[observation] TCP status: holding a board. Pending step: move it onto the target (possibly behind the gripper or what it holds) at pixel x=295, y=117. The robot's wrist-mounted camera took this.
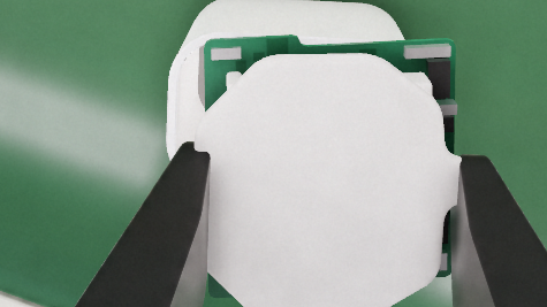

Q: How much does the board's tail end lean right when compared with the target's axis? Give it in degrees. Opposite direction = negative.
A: 0
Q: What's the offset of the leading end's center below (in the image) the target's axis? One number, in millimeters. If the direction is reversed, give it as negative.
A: 1.2
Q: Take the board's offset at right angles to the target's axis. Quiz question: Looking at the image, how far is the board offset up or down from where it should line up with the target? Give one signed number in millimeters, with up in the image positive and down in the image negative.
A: -1.2 mm
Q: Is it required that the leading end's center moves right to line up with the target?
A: No
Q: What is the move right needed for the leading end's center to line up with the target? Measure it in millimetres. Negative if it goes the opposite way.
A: -4.9
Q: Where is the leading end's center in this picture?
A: [329, 166]
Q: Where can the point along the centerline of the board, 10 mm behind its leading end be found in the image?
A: [332, 187]
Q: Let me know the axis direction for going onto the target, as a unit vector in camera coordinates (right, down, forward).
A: [0.01, -0.15, 0.99]
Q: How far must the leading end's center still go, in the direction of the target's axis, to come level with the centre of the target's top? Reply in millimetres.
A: Hard to tell when looking along the axis: about 13 to 33 mm. A side view would help.
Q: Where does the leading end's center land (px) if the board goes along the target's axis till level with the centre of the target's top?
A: [325, 124]
